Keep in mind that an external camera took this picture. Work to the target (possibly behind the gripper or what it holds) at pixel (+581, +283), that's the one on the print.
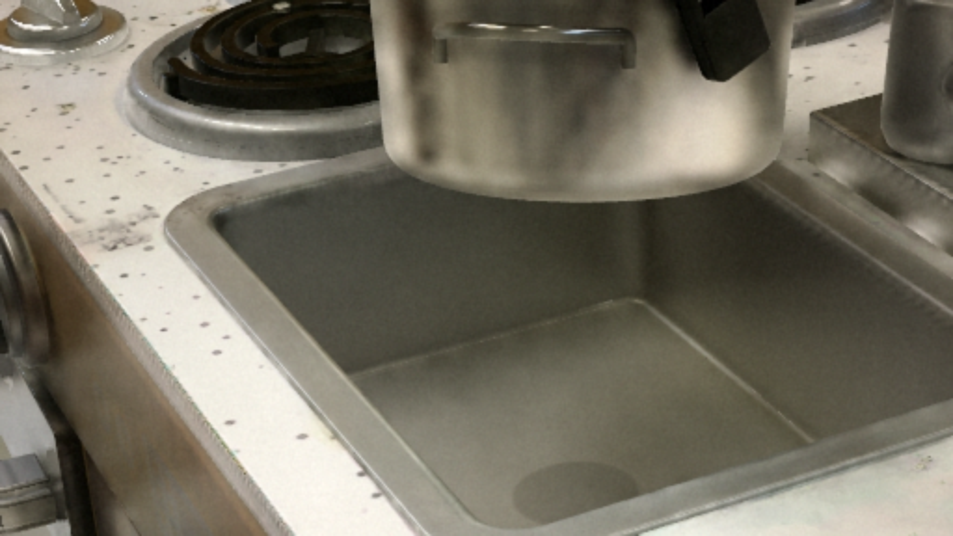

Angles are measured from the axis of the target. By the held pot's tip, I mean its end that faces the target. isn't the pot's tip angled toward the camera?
yes

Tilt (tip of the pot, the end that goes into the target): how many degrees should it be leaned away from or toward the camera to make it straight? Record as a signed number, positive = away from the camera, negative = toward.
12°

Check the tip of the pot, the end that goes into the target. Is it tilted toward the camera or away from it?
Toward the camera

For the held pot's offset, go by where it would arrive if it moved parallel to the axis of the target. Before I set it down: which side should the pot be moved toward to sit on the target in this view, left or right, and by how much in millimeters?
Left, 2 millimeters

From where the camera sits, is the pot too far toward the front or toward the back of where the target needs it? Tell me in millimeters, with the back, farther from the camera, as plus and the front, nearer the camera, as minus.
+29 mm

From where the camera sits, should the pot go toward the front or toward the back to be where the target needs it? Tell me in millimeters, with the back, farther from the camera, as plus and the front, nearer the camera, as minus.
-29 mm

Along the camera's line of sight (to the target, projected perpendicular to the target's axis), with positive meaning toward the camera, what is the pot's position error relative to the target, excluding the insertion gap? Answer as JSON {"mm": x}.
{"mm": -29}

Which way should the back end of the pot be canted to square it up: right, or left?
It should be canted left.

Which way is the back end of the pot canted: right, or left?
It's canted right.
